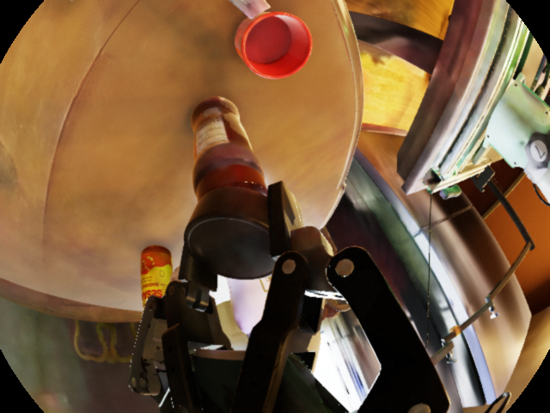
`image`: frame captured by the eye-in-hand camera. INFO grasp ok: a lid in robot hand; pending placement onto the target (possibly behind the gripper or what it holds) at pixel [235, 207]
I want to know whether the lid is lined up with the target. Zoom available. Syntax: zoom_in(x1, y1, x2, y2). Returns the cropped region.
zoom_in(170, 140, 310, 280)
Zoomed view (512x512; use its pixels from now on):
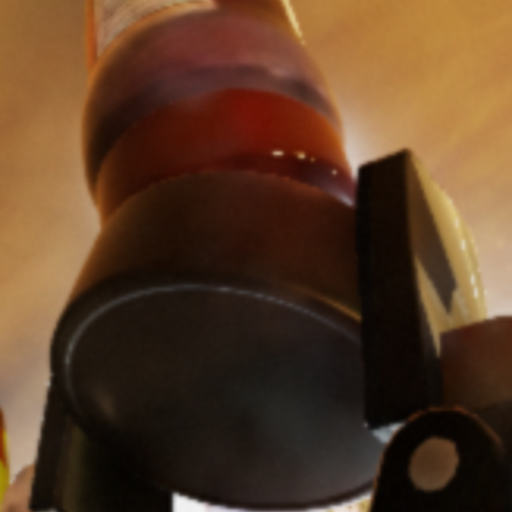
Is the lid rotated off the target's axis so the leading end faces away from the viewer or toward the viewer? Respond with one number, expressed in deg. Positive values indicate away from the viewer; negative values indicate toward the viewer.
15
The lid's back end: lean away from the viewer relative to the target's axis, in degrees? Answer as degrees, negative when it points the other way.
-15
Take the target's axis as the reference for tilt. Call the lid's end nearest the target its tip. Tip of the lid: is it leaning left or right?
Right.
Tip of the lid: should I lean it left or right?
Left.
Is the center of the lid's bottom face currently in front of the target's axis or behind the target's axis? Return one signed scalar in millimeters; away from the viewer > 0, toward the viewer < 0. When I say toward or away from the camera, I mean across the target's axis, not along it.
-0.5
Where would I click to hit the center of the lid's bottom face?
(257,311)
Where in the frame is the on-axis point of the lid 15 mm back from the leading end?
(238,392)
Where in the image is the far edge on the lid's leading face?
(273,419)
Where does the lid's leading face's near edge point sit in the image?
(236,164)
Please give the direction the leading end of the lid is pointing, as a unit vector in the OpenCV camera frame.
[0.05, -0.64, 0.77]
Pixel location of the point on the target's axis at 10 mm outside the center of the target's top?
(254,301)
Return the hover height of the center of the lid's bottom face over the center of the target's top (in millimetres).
12.0 mm
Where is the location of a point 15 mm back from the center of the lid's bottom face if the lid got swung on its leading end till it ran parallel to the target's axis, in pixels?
(282,403)
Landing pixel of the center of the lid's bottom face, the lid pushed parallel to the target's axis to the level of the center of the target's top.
(239,246)
